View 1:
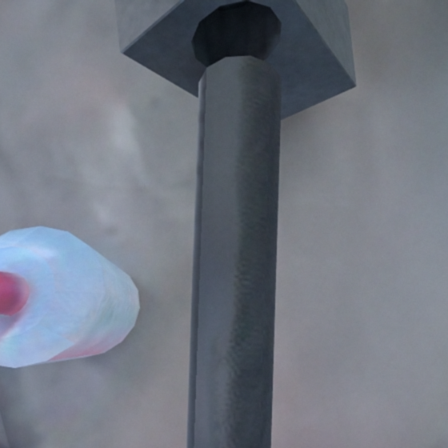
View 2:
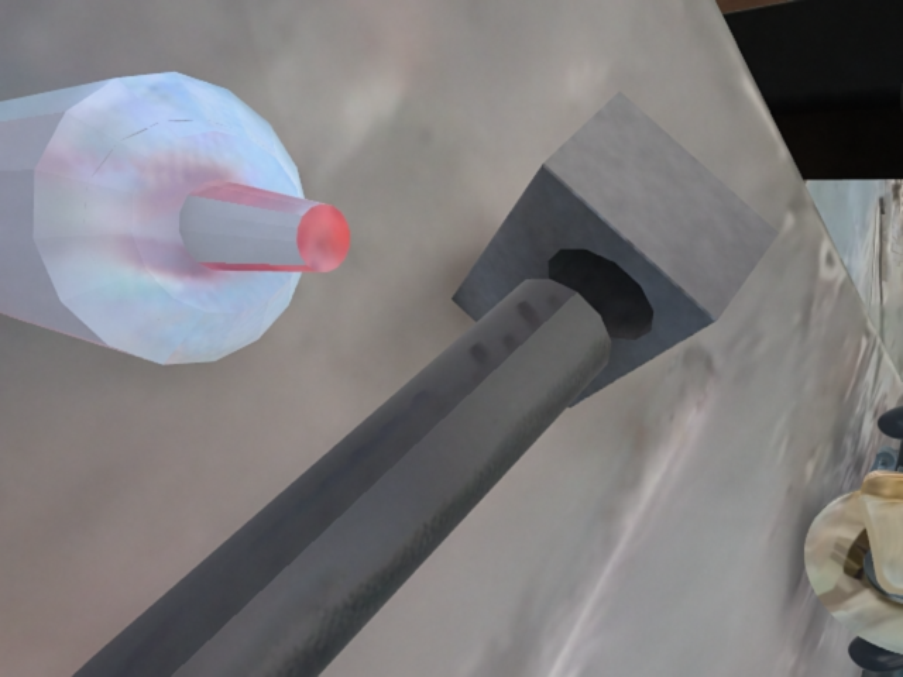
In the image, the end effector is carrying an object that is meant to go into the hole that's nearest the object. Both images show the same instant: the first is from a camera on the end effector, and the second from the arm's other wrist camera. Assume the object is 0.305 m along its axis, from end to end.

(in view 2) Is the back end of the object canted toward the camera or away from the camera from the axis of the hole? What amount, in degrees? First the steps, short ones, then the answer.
Leading end at (560, 325)
50 mm back along its center line: (465, 420)
If it were straight, that would be at (466, 434)
The difference has a component of 8.2 px toward the camera
At about 1.28 px/mm, that's 8.2 / 1.28 = 6.4 mm
Its back end leans asin(6.4 / 50) = 7° that way, so its leading end points away from the camera
Answer: 7° toward
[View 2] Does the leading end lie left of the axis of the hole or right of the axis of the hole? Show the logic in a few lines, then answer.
Leading end at (560, 325), hole at (598, 295)
Gap along the axis ≈ 16.9 mm
Pushed straight in, it lands at (587, 293)
Its miss has a component of 9.0 px left
Scale that way ≈ 3.01 px/mm
Offset = 9.0 / 3.01 = 3.0 mm
Answer: Left
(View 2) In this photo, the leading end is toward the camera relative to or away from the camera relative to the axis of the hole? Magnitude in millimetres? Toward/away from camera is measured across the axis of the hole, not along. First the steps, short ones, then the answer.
View 2: leading end at (560, 325), hole at (598, 295)
View 1: leading end at (240, 87), hole at (236, 41)
Let g be the gap along the axis, d the offset away from view 2's camera, and s the offset to the right in view 2
s ≈ -3.0 mm
In view 2 it looks 15.3 mm out along the axis: 0.8 g + 0.61 d = 15.3
In view 1 it looks -0.4 mm across the axis (right is positive): 0.62 d + 0.78 s = -0.4
Solving: g = 16.7 mm, d = 3.1 mm
Answer: 3.1 mm away
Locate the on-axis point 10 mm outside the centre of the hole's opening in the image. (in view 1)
(238, 64)
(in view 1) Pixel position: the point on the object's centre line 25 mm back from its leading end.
(238, 142)
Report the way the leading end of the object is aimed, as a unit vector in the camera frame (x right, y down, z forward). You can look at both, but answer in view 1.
[0.02, -1.00, 0.07]
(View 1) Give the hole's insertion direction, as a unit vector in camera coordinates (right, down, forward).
[-0.11, -0.99, 0.01]
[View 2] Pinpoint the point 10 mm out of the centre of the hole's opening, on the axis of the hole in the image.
(582, 314)
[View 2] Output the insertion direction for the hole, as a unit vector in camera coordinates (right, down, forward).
[0.62, -0.65, 0.44]
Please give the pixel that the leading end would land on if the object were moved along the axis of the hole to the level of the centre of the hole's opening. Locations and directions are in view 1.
(236, 48)
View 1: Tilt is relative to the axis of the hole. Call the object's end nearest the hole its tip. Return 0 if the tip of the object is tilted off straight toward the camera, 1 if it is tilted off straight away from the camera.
1
